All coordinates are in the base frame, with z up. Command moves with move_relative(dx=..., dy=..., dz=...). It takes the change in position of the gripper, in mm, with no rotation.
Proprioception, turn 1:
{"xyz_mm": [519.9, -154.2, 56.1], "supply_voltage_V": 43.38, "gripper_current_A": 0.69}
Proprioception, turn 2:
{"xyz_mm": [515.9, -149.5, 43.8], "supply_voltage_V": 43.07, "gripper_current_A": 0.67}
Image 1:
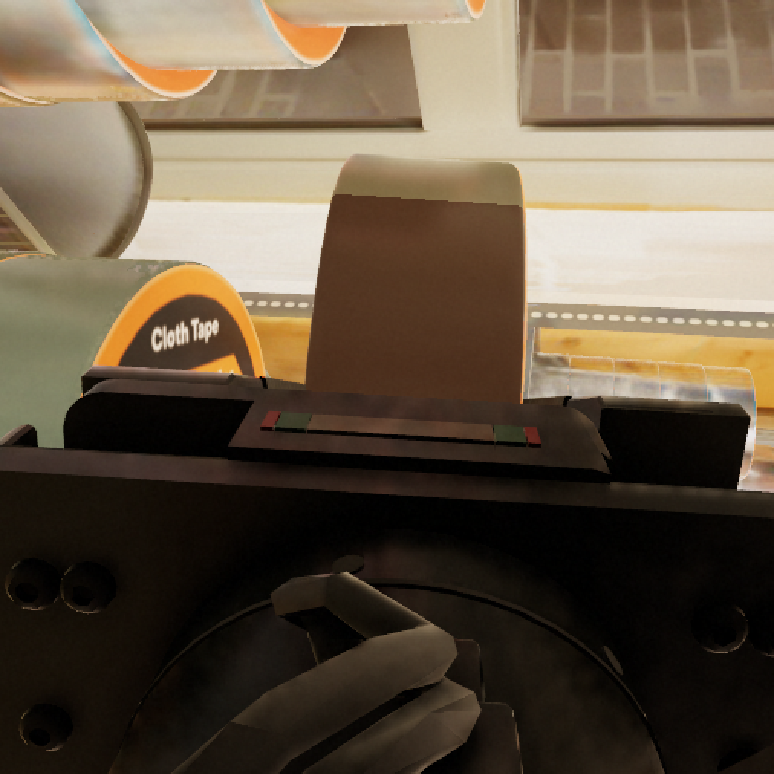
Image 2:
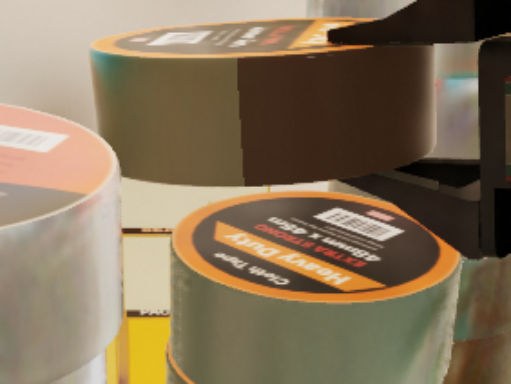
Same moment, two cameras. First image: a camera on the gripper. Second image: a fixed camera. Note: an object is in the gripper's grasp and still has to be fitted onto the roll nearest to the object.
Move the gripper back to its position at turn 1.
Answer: move_relative(dx=4.0, dy=-4.7, dz=12.3)
